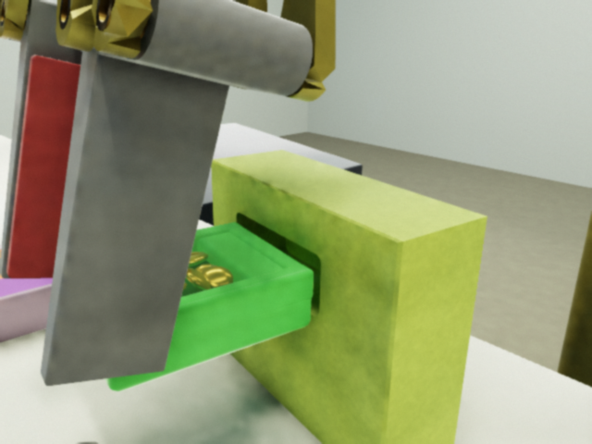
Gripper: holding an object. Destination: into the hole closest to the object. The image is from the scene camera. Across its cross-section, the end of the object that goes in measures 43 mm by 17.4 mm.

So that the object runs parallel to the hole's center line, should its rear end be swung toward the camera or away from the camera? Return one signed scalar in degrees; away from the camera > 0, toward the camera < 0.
-1

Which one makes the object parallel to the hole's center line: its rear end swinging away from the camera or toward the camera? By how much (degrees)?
toward, 1°

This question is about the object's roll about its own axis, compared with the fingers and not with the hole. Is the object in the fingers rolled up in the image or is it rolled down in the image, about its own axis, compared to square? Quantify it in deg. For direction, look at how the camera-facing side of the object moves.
down, 1°

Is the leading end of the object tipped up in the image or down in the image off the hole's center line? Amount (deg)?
down, 1°

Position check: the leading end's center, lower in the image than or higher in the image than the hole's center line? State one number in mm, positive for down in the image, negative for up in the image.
2.1

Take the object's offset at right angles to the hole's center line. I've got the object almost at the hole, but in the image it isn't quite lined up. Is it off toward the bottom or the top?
bottom

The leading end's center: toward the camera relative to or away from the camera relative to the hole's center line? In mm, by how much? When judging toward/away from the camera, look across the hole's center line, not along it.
away, 0.9 mm
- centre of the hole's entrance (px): (274, 260)
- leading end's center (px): (272, 268)
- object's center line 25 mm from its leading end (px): (193, 289)
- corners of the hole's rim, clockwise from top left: (236, 210), (321, 257), (319, 320), (237, 263)
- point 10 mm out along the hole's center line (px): (244, 268)
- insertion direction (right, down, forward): [0.81, -0.19, 0.55]
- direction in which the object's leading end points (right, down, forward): [0.82, -0.18, 0.54]

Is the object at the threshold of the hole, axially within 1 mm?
yes
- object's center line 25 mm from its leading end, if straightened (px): (194, 290)
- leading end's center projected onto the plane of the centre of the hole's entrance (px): (274, 267)
